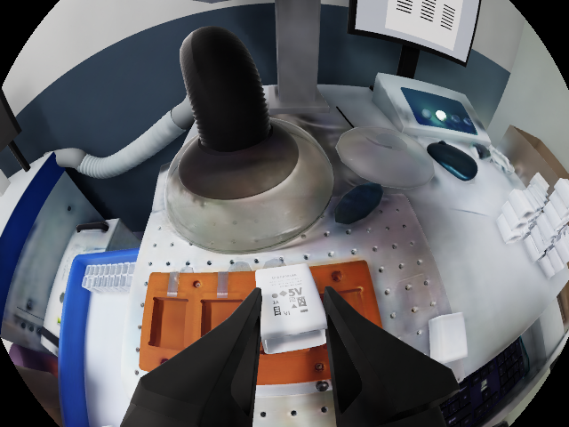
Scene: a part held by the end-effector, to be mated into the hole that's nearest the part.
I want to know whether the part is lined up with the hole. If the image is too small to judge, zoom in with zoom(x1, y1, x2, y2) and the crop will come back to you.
zoom(230, 270, 360, 400)
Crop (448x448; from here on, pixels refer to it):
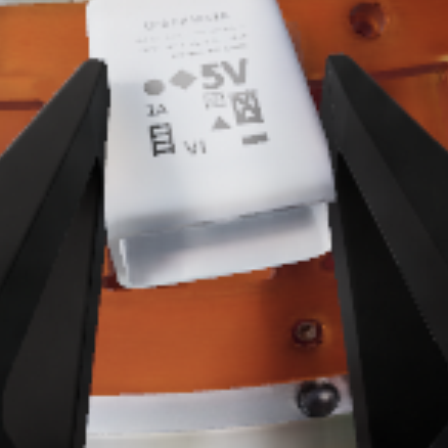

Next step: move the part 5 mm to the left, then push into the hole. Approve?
Not yet. Swing the part's tail end 19.4° toward the bottom of the picture, pivoting on its leading end. Turn it 5.6° clockwise, as seen from its tail end. Then make that move, and push it straight in.

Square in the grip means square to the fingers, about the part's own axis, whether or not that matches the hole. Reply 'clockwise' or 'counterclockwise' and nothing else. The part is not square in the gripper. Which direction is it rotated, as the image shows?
counterclockwise

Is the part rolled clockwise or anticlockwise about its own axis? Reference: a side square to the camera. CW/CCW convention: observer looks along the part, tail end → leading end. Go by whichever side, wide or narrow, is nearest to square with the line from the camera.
Anticlockwise
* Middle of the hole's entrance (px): [180, 188]
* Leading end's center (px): [202, 158]
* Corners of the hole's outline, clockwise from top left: [93, 96], [253, 85], [275, 279], [101, 291]
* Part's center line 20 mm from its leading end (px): [202, 97]
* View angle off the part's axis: 29.2°
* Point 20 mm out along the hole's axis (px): [178, 175]
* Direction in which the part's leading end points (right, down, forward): [0.02, 0.84, 0.55]
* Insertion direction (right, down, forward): [0.02, 0.61, 0.79]

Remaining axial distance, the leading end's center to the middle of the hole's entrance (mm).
Can't tell exactly when looking along the axis: about 35 to 54 mm. A side view would settle it.
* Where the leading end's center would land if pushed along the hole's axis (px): [201, 188]
